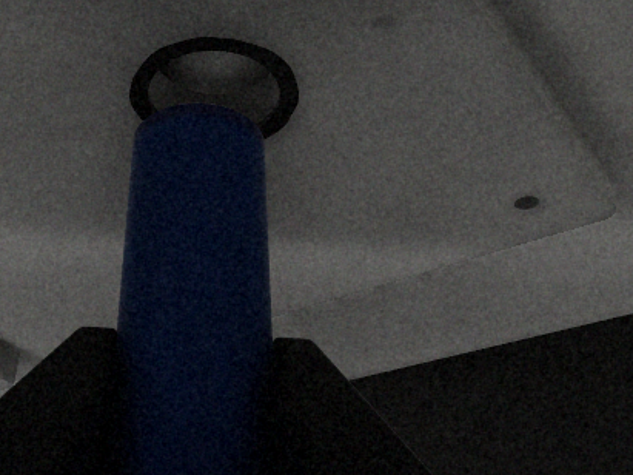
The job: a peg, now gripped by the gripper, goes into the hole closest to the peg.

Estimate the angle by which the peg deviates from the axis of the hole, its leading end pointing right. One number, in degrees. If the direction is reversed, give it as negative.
-1
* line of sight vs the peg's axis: 52°
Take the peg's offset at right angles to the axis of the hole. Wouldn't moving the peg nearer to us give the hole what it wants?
No
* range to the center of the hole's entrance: 11.2 cm
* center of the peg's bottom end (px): (198, 142)
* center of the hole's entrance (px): (213, 97)
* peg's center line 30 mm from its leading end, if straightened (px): (188, 378)
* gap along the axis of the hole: 9.0 mm
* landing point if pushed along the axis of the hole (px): (200, 87)
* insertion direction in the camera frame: [0.07, -0.76, 0.65]
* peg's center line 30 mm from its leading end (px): (192, 379)
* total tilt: 1°
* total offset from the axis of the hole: 2.4 mm
